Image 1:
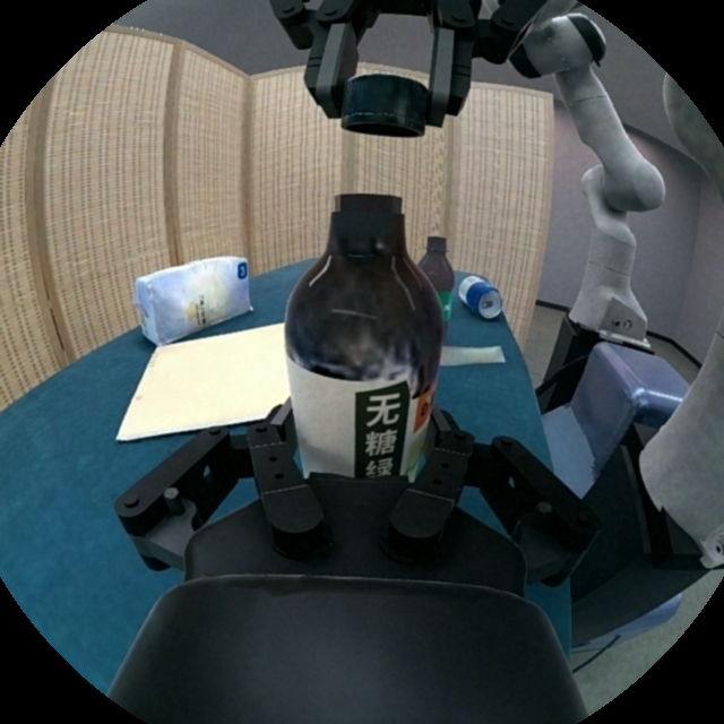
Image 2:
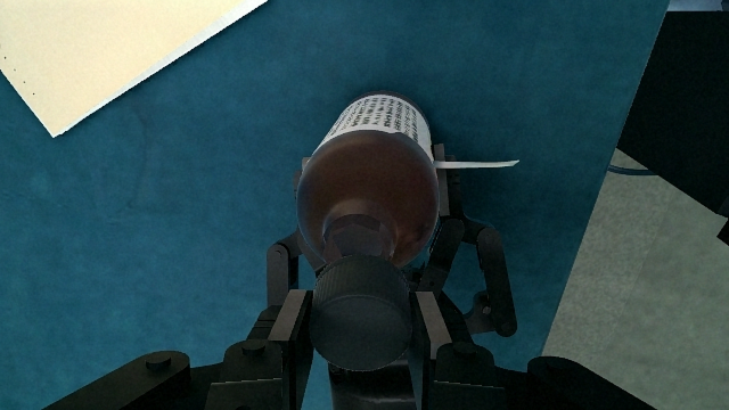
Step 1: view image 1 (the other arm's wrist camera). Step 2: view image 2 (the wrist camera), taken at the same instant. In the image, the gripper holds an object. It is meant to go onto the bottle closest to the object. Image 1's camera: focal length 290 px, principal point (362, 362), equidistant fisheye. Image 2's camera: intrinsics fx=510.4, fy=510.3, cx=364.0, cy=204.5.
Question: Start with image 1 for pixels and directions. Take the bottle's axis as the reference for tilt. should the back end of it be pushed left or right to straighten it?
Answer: left

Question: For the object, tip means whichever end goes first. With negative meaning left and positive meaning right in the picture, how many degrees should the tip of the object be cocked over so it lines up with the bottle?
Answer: 3°

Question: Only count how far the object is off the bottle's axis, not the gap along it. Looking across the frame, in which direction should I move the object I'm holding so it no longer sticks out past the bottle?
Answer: To the left.

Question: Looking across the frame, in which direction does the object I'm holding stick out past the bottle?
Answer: To the right.

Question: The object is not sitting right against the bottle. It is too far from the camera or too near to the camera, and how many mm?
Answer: Too near to the camera, by 1.2 mm.

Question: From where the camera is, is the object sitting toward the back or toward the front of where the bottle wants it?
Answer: front

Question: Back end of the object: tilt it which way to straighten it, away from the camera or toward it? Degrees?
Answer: Away from the camera, 7°

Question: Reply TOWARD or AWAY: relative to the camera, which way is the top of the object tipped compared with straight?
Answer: TOWARD
